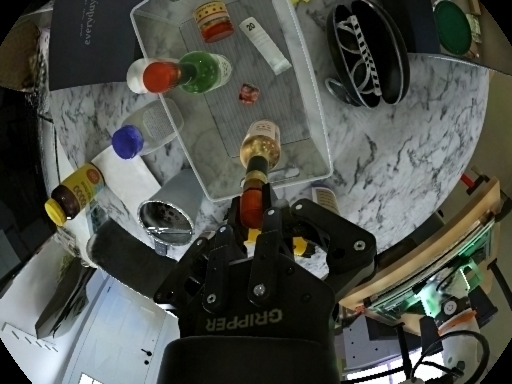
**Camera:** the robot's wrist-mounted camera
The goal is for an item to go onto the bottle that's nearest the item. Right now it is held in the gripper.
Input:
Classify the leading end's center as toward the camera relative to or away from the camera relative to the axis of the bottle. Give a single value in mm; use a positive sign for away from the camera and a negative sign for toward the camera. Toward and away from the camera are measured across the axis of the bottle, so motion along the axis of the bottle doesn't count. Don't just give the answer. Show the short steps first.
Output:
Leading end at (254, 200), bottle at (254, 196)
Gap along the axis ≈ 2.0 mm
Pushed straight on, it lands at (254, 199)
Its miss has a component of 2.7 px away from the camera
Scale that way ≈ 0.97 px/mm
Offset = 2.7 / 0.97 = 2.8 mm
So: 2.8
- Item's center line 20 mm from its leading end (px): (253, 217)
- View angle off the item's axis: 39°
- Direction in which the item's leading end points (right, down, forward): [0.01, -0.59, 0.81]
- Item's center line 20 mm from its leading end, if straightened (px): (251, 216)
